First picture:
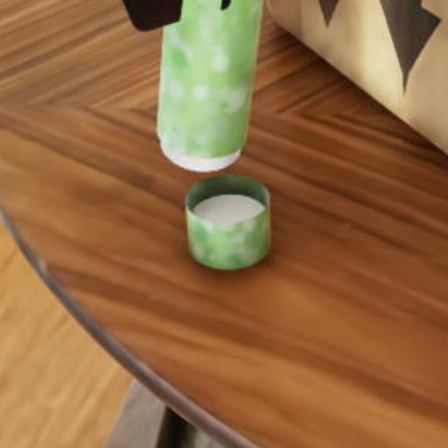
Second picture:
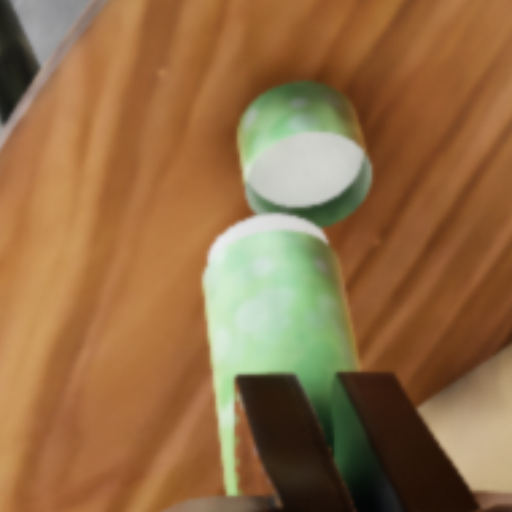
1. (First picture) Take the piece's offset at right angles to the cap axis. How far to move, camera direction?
6.7 mm away from the camera.
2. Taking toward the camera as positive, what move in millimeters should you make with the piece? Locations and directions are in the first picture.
-6.7 mm
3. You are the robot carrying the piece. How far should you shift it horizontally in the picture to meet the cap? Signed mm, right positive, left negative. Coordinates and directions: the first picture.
+5.1 mm
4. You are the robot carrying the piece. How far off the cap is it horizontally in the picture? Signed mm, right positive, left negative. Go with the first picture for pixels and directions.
-5.1 mm
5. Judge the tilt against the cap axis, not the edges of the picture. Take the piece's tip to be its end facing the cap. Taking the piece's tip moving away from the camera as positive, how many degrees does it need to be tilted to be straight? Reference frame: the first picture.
-2°
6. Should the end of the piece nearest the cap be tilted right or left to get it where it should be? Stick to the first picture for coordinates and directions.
right
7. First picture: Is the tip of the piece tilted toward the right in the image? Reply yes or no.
no
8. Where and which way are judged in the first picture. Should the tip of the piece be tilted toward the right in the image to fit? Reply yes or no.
yes
